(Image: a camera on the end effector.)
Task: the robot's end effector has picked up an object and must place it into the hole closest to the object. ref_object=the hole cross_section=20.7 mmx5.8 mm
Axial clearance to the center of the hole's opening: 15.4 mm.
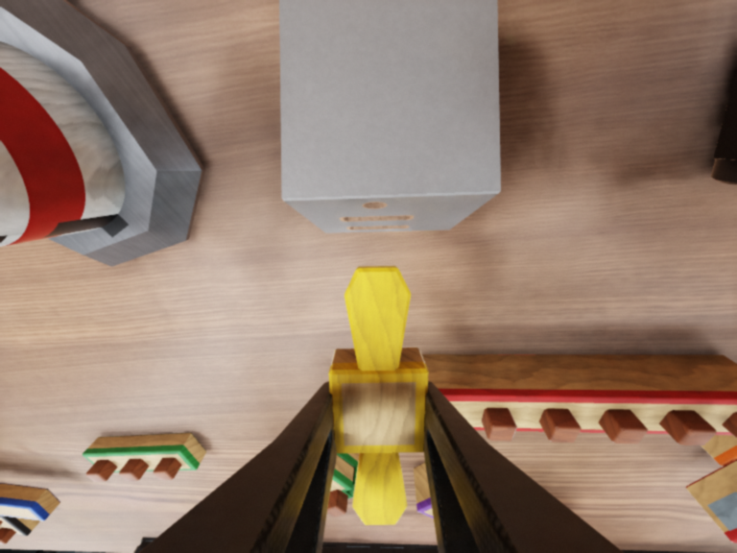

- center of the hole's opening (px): [376, 218]
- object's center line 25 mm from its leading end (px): [378, 344]
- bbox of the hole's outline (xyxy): [343, 215, 410, 221]
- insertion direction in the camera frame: [-0.01, -1.00, 0.01]
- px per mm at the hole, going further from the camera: 0.7
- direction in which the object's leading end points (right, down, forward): [-0.02, -0.98, -0.21]
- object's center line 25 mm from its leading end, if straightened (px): [378, 351]
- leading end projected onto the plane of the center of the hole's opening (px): [376, 215]
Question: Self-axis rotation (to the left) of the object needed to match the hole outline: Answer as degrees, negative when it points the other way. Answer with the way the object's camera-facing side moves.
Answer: 3.4
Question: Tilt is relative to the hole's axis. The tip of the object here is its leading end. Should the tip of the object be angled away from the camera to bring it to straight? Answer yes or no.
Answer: yes
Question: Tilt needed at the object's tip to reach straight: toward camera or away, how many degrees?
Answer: Away, 12.6°
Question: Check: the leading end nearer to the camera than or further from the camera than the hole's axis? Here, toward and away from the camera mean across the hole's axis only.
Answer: nearer
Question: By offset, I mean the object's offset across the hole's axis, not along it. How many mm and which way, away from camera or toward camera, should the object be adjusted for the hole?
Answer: 4.6 mm away from the camera.
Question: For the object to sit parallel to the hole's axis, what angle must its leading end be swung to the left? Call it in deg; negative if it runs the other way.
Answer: 0.2
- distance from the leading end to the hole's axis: 4.6 mm
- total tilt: 12.6°
